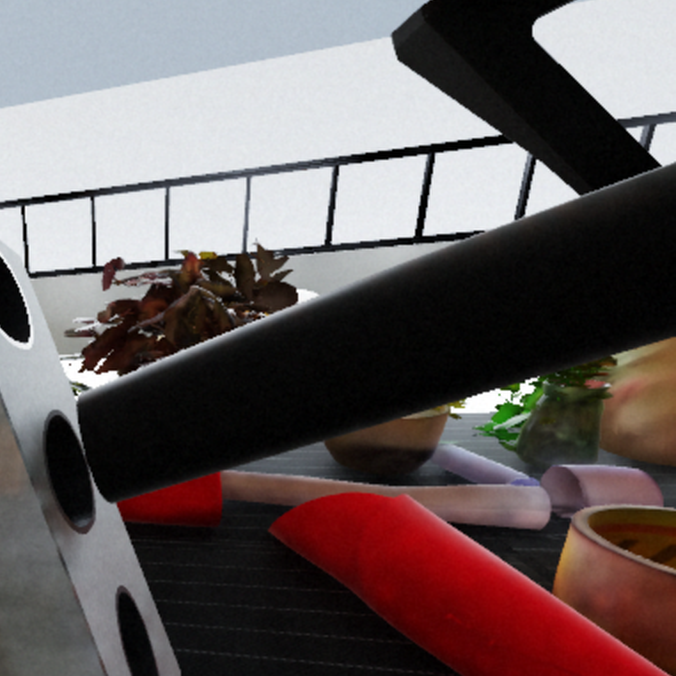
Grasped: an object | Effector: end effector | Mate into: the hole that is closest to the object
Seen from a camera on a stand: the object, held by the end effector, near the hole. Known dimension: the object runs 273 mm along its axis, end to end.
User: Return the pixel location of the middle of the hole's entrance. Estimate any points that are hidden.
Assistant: (70, 468)
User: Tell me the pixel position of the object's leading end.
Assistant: (95, 446)
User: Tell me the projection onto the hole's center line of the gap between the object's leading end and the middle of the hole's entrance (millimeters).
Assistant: 9 mm
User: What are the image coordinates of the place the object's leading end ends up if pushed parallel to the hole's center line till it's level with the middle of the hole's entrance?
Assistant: (64, 457)
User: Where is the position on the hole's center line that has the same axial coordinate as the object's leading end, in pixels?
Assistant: (101, 457)
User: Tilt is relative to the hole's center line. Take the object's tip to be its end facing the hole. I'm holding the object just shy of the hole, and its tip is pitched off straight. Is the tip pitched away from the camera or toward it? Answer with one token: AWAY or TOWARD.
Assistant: AWAY
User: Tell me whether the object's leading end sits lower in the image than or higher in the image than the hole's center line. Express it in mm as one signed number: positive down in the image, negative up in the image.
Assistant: -3
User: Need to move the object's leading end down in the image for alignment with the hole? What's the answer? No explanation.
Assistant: Yes
